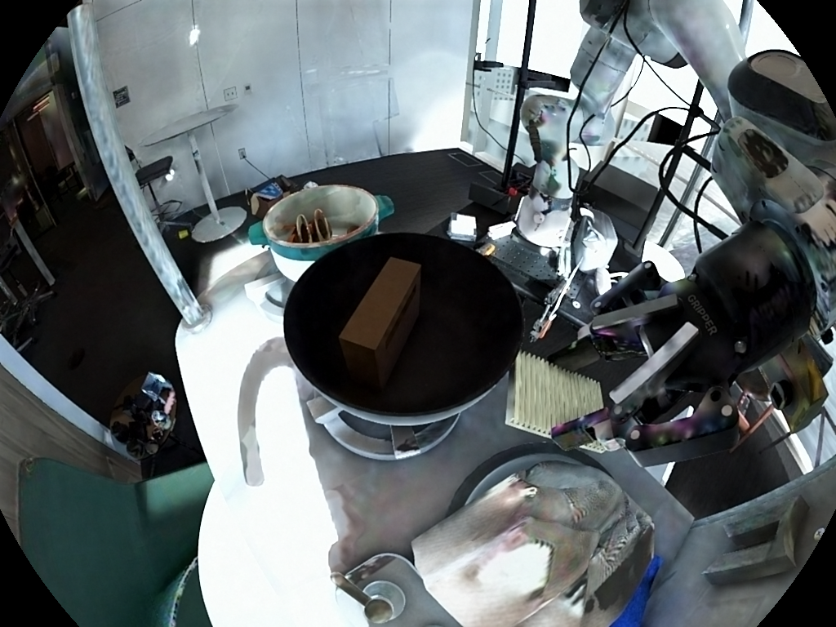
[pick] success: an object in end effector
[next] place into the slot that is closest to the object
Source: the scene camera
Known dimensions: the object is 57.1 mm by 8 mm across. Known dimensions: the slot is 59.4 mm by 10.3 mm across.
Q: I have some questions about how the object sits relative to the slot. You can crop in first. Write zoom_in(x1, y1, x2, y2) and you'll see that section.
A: zoom_in(260, 140, 630, 510)
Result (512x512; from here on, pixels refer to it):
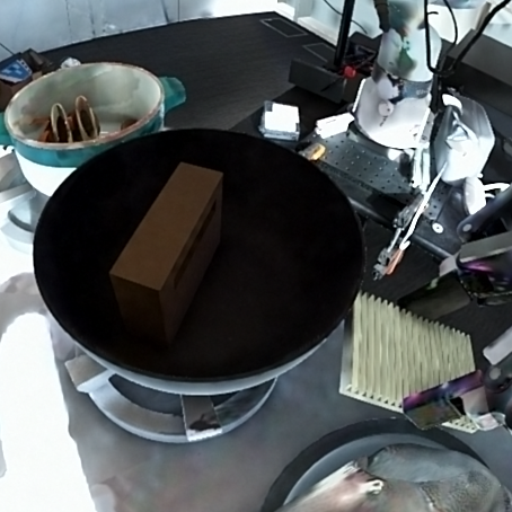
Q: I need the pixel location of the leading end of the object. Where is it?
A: (347, 335)
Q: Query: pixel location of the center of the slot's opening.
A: (196, 242)
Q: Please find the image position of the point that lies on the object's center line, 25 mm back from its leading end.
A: (392, 352)
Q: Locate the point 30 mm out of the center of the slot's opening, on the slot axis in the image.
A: (250, 258)
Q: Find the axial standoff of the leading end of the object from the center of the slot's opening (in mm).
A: 86.2
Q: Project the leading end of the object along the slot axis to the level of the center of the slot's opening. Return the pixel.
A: (171, 280)
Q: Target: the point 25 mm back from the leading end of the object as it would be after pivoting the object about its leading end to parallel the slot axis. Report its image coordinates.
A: (397, 350)
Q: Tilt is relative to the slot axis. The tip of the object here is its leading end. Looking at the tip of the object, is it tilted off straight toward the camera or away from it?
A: Toward
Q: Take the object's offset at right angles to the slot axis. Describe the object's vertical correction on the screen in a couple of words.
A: Move it up
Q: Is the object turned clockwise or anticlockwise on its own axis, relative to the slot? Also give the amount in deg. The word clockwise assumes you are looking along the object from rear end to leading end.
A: 10° clockwise
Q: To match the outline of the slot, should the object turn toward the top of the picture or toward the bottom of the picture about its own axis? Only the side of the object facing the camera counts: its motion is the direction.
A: Down
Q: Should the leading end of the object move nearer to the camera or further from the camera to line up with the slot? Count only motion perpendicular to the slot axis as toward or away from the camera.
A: Further
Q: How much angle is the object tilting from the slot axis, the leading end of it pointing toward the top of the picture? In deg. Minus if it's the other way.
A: 5
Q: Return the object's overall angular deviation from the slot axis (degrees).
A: 15
